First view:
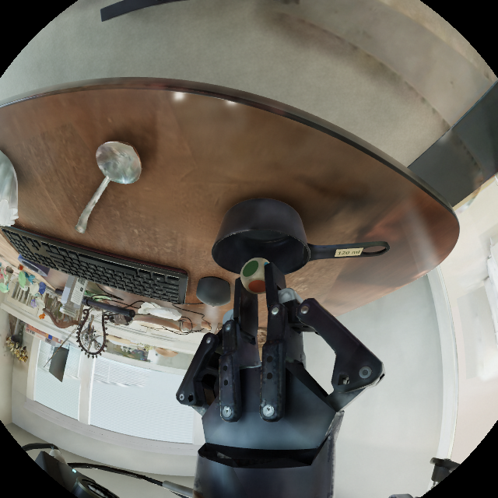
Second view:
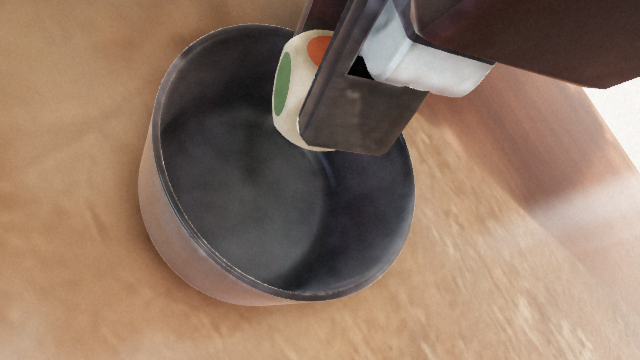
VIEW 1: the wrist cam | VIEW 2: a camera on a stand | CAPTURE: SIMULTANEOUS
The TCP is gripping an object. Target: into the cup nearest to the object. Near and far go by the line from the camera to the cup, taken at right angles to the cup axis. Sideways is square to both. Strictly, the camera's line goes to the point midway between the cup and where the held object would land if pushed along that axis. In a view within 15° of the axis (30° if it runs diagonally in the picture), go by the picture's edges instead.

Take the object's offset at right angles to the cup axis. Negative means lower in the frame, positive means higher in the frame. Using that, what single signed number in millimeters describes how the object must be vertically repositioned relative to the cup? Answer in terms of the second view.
-4.0 mm

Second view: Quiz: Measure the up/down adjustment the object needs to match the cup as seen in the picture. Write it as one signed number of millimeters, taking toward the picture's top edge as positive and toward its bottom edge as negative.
-4.0 mm

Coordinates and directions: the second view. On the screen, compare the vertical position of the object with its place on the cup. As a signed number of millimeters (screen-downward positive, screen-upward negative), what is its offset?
-4.0 mm

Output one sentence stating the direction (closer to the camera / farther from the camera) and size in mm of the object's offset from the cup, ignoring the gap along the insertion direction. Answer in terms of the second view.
The object is 1.7 mm closer to the camera.

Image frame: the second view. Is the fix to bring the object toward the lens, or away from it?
Away from the lens, 1.7 mm.

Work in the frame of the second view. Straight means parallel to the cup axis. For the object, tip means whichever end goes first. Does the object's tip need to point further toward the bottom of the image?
No

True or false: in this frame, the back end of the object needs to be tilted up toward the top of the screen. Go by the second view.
False
